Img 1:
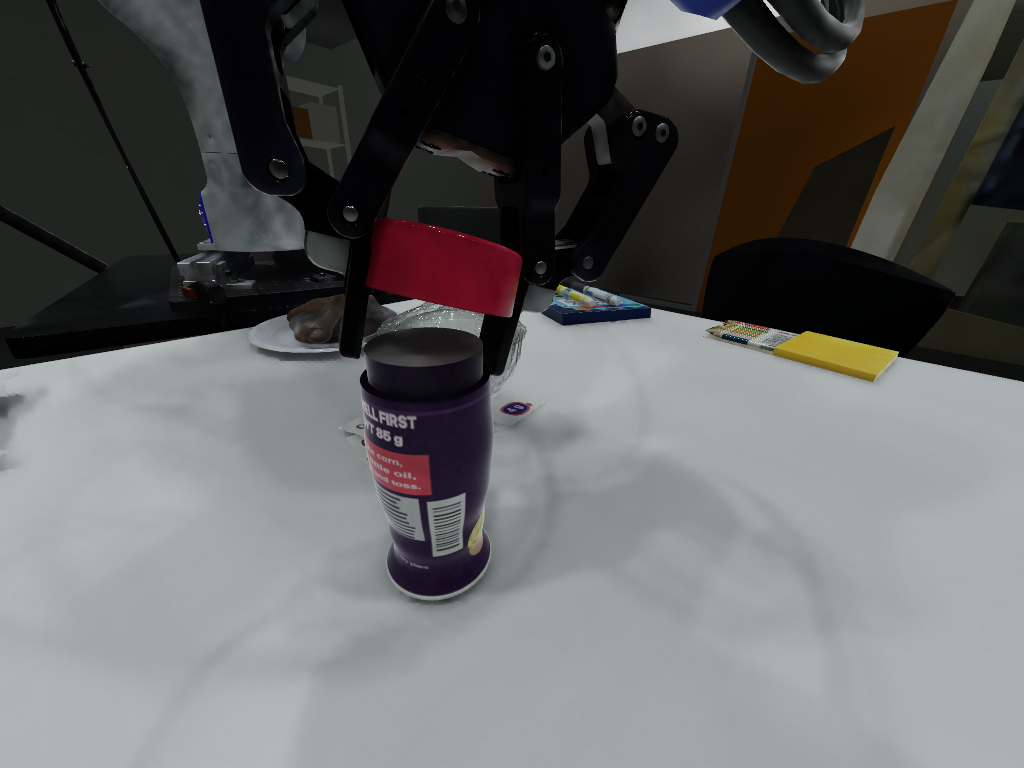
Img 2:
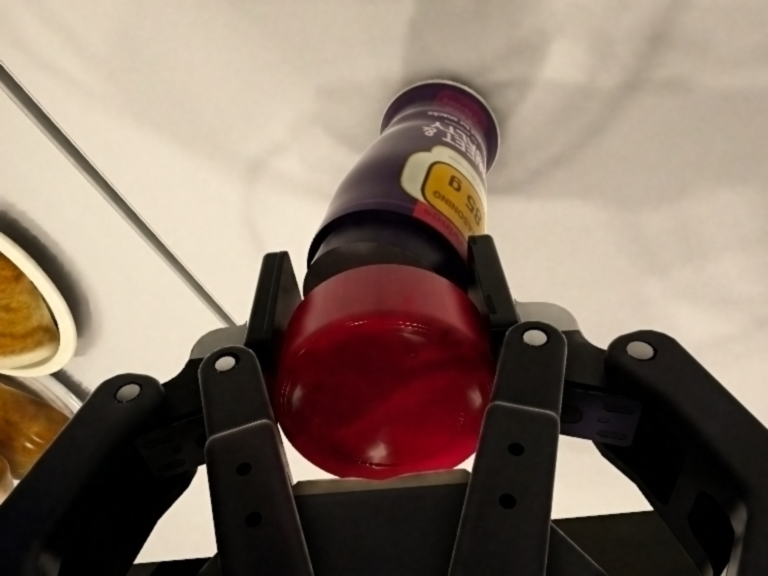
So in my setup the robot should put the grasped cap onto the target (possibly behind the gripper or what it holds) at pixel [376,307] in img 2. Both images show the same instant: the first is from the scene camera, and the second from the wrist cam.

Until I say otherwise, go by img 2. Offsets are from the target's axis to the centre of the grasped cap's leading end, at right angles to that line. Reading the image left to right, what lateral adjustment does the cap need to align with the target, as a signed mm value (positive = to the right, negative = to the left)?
-6 mm

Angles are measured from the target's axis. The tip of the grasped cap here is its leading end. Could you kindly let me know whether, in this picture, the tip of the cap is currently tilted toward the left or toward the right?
The tip is tilted toward the left.

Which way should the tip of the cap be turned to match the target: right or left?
Right

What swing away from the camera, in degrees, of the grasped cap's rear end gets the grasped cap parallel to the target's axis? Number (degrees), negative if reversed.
+13

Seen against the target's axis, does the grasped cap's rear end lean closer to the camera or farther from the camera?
Closer
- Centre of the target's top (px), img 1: (425, 344)
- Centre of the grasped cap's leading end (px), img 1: (440, 301)
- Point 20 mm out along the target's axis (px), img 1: (421, 288)
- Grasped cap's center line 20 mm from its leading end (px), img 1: (451, 242)
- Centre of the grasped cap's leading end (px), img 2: (386, 353)
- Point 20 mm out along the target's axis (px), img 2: (356, 359)
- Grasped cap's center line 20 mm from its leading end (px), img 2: (387, 408)
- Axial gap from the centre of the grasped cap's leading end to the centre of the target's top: 16 mm
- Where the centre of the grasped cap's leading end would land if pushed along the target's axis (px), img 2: (399, 312)
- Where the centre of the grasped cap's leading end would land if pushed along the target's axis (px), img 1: (443, 343)

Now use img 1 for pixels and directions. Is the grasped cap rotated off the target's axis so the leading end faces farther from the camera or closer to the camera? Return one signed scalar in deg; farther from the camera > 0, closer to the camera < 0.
-10

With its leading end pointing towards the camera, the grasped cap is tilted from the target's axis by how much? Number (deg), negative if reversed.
+10

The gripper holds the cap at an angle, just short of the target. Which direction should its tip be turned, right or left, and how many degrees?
Right, 13 degrees

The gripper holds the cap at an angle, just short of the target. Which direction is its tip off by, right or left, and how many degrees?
Left, 13 degrees
